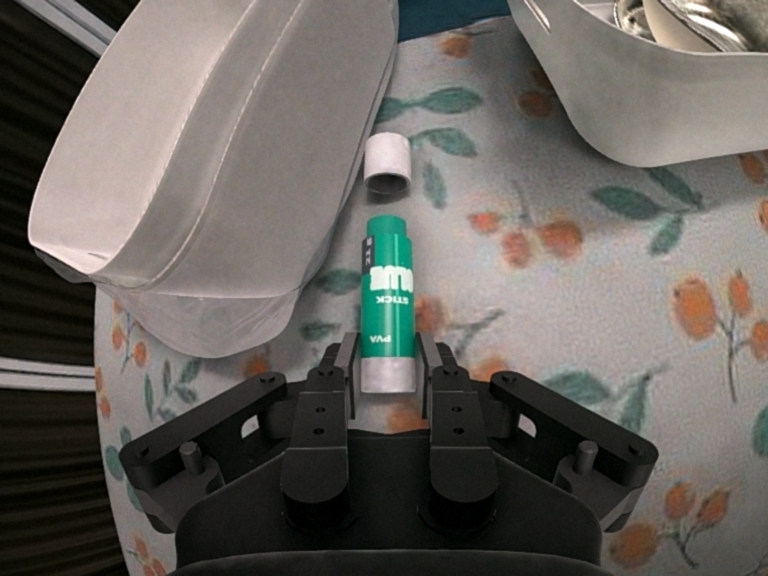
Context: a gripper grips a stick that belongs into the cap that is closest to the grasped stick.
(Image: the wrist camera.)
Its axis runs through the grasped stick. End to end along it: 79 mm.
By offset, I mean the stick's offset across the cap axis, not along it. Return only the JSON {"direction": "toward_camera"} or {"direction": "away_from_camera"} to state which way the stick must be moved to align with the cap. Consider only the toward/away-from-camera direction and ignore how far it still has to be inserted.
{"direction": "away_from_camera"}
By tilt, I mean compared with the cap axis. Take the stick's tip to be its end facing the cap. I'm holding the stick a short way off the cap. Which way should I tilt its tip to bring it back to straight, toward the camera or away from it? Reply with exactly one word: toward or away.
toward
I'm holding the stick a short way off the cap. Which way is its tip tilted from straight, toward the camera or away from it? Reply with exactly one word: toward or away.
away
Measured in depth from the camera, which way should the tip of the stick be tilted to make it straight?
Toward the camera
